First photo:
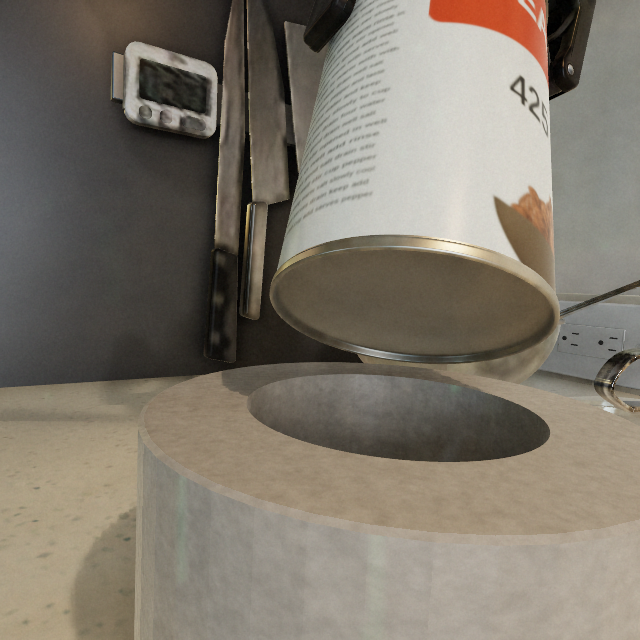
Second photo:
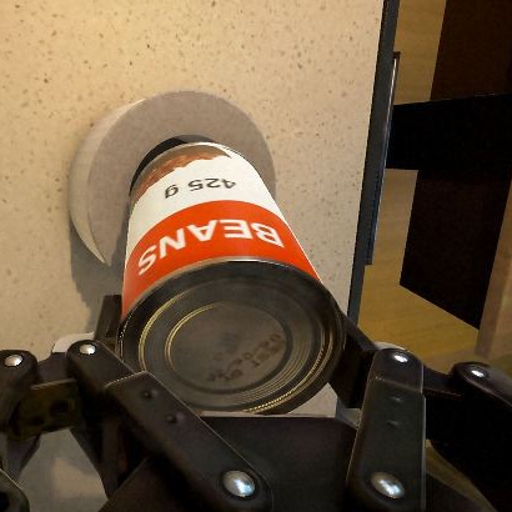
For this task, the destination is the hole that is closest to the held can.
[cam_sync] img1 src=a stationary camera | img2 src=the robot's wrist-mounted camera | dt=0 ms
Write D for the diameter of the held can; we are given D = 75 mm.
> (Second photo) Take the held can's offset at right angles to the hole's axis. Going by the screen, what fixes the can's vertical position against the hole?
Bring it higher
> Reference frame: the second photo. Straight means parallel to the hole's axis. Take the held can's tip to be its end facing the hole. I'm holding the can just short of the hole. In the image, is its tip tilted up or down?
Up
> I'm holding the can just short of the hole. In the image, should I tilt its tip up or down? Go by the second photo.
Down
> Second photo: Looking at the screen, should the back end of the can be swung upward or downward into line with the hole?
upward
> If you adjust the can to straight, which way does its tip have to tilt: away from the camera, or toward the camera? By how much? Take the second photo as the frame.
Toward the camera, 15 degrees
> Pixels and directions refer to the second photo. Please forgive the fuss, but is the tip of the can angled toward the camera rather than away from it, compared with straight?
No
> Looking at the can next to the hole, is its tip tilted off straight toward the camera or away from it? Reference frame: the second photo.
Its tip is tilted off away from the camera.
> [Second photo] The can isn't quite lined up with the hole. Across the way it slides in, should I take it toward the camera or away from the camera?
away
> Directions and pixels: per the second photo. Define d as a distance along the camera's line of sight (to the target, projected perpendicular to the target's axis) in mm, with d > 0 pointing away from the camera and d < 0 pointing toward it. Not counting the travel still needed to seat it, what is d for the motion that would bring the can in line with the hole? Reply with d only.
4.4
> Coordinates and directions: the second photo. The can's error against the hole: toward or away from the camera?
Toward
